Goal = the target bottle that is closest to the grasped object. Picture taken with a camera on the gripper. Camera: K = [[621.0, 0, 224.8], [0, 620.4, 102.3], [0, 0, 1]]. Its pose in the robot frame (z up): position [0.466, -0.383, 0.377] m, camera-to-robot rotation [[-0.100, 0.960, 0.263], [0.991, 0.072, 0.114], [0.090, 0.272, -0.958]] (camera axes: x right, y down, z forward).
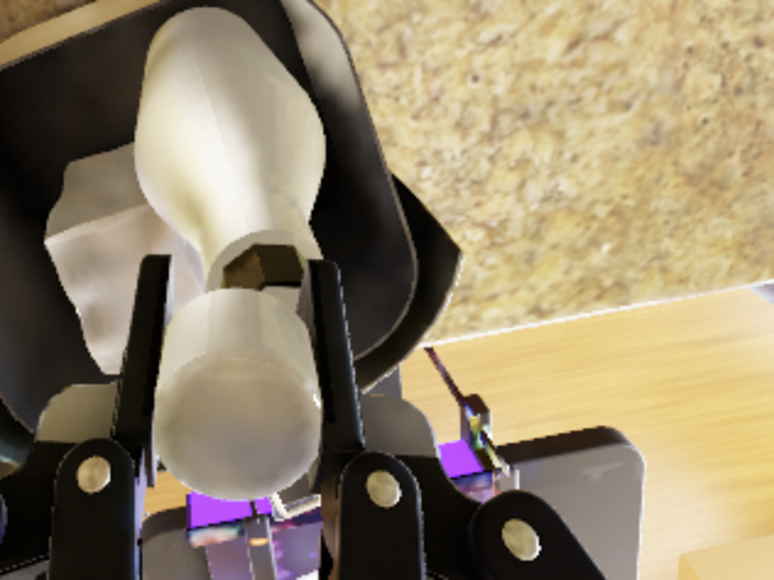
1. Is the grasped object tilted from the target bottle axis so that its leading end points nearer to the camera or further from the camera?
further
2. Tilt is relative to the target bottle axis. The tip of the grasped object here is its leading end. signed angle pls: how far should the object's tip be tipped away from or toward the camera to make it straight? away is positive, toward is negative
-6°
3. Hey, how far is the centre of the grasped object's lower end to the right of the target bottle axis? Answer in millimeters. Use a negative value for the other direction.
-10
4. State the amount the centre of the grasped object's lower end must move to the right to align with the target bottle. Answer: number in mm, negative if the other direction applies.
+10
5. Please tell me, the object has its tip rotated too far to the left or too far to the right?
Too far to the right.
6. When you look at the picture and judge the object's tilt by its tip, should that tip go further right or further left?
The tip should go further left.
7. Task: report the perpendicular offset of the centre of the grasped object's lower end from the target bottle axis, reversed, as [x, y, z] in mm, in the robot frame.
[2.2, 11.3, 0.0]
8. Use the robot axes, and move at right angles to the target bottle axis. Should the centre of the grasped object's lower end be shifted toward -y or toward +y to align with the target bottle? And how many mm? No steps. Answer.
11 mm +y
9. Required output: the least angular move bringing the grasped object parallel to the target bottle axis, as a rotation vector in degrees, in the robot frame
[-7, 4, 0]
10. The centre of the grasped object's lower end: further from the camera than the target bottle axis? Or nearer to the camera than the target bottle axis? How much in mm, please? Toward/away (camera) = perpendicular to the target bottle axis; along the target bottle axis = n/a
6 mm nearer
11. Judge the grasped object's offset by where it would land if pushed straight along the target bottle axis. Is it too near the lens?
Yes
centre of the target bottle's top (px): (279, 329)
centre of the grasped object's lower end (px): (236, 359)
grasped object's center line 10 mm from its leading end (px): (236, 391)
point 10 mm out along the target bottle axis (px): (287, 358)
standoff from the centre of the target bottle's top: 13 mm
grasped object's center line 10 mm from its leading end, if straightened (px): (242, 395)
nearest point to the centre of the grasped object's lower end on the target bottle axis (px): (290, 369)
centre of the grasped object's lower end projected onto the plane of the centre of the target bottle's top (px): (230, 318)
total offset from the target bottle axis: 12 mm
